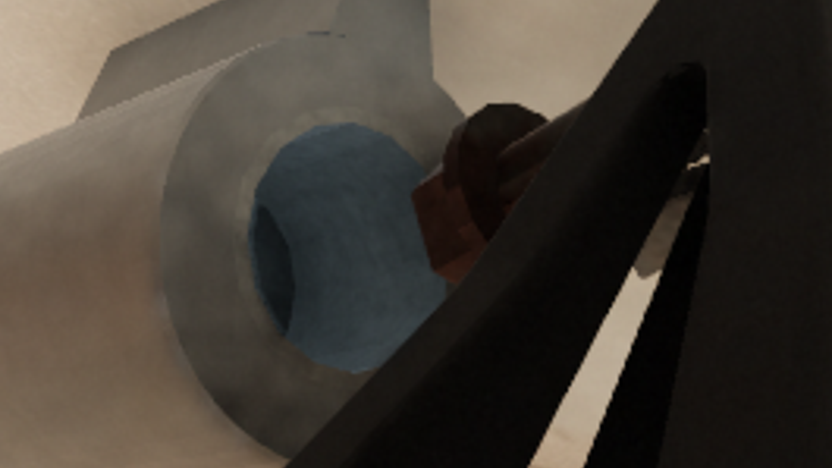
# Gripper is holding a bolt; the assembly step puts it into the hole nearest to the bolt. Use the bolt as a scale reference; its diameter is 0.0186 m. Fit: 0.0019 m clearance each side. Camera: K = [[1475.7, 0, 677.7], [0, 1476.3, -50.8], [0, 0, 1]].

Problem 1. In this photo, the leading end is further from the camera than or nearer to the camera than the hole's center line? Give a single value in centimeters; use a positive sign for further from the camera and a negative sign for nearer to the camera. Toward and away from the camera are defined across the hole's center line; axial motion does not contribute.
+1.19
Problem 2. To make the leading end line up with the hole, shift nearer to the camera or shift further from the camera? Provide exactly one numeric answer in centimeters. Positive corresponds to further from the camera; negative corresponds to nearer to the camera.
-1.19
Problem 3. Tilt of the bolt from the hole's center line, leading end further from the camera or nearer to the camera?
nearer
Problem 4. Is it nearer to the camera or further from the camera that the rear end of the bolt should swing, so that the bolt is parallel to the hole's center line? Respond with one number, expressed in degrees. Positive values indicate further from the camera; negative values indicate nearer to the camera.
-5.1
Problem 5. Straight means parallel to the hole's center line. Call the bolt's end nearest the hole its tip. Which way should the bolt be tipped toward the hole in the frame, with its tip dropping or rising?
rising
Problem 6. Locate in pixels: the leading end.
(470, 230)
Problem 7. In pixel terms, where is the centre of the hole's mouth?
(354, 243)
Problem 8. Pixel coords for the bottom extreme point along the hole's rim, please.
(381, 368)
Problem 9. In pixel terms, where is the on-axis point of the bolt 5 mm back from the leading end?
(505, 210)
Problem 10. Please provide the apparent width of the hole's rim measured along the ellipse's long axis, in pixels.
251 px
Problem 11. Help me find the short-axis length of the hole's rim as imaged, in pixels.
198 px
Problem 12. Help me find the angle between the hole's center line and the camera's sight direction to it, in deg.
38.6°
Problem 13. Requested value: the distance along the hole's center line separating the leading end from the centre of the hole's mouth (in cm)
0.25 cm
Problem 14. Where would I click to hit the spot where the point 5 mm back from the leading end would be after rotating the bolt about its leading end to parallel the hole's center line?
(505, 221)
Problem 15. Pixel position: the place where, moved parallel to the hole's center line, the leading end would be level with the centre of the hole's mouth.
(453, 235)
